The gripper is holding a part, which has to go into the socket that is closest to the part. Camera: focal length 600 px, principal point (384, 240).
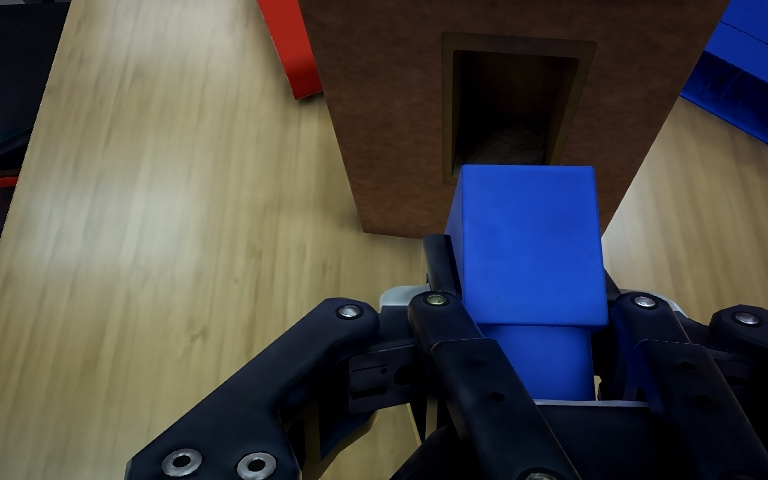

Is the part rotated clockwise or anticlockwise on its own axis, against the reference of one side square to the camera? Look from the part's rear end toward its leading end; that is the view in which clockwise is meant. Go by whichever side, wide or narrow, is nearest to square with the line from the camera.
Clockwise
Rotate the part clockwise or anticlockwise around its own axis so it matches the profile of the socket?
Anticlockwise
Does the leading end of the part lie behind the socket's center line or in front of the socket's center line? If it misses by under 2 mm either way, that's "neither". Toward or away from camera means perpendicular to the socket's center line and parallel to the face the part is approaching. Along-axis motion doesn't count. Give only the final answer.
neither
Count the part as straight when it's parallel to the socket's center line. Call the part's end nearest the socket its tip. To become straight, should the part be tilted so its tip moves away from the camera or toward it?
It should be tilted so its tip moves away from the camera.
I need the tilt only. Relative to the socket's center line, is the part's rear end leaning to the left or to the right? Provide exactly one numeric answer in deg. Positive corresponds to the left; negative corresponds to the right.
-8
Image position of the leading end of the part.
(504, 212)
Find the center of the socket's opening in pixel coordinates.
(504, 127)
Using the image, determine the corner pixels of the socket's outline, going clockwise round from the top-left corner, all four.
(452, 49), (580, 58), (543, 186), (451, 176)
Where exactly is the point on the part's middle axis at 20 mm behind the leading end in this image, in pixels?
(507, 280)
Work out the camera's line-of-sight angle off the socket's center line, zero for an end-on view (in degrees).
54
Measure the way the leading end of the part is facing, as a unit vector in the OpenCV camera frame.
[0.02, -0.95, 0.32]
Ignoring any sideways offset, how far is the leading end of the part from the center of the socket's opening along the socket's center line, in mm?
29.8 mm
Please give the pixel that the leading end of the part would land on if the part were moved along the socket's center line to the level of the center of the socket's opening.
(513, 126)
